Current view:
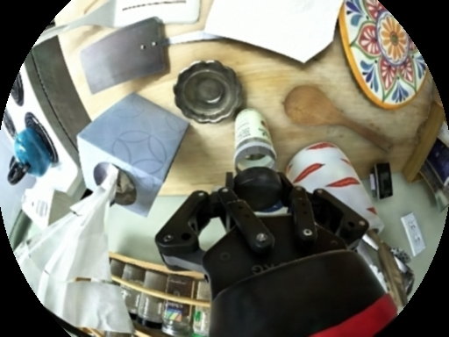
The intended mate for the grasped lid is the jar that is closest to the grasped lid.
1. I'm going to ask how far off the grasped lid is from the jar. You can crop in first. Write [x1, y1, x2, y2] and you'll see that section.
[190, 140, 290, 240]
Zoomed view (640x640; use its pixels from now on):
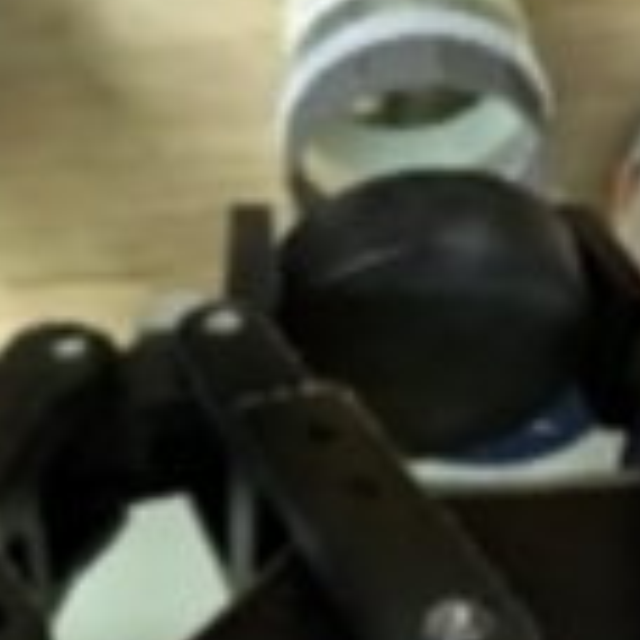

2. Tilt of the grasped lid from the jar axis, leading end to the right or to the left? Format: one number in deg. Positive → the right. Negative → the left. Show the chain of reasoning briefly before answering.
Leading end at (419, 293)
10 mm back along its center line: (427, 340)
If it were straight, that would be at (423, 343)
The difference has a component of 4.6 px to the right
At about 6.51 px/mm, that's 4.6 / 6.51 = 0.7 mm
Its rear end leans asin(0.7 / 10) = 4° that way, so its leading end points to the left
Answer: -4

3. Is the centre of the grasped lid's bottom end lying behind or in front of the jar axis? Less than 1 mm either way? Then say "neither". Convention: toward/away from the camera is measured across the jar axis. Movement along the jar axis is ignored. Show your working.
Leading end at (419, 293), jar at (422, 186)
Gap along the axis ≈ 14.8 mm
Pushed straight on, it lands at (412, 224)
Its miss has a component of 37.0 px away from the viewer
Scale that way ≈ 4.19 px/mm
Offset = 37.0 / 4.19 = 8.8 mm
Answer: behind

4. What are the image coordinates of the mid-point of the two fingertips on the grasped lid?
(406, 249)

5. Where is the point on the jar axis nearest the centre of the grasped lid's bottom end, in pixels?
(429, 255)
